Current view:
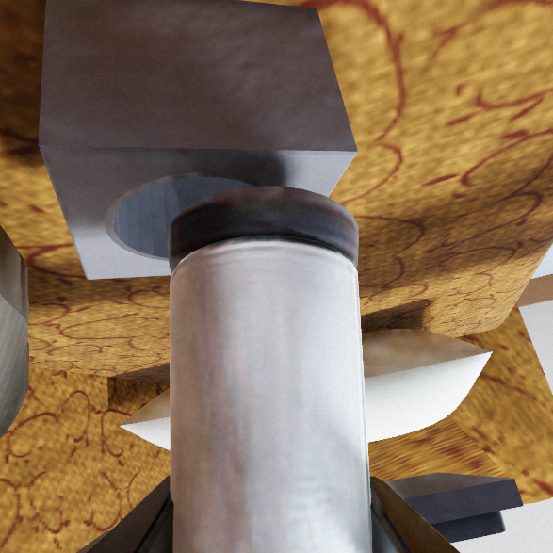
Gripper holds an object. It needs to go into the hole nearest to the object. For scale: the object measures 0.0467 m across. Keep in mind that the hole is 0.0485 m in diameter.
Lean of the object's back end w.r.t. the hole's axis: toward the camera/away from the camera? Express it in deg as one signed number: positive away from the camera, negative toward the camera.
-5
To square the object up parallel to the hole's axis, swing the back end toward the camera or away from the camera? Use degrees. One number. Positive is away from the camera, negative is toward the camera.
5
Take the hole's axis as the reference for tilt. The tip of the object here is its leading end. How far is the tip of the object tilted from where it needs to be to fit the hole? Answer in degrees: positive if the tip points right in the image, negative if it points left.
+7°
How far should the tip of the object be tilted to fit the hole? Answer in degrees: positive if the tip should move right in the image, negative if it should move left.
-7°
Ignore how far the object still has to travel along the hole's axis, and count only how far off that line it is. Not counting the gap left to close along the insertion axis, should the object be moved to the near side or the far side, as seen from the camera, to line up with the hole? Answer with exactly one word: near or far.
far
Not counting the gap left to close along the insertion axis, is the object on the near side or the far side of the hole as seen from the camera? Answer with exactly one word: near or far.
near
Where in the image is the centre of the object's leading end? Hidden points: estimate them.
[262, 244]
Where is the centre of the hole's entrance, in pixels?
[197, 224]
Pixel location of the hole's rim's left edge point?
[116, 235]
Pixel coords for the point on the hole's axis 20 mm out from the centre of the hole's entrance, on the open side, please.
[204, 286]
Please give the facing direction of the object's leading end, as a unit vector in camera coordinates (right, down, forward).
[-0.02, -0.89, 0.46]
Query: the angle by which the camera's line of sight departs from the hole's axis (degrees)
61
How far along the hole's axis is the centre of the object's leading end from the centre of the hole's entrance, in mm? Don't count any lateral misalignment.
17.8 mm
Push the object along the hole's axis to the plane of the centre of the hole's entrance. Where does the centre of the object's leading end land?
[252, 184]
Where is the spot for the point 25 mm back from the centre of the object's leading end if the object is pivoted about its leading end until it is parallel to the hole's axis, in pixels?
[279, 342]
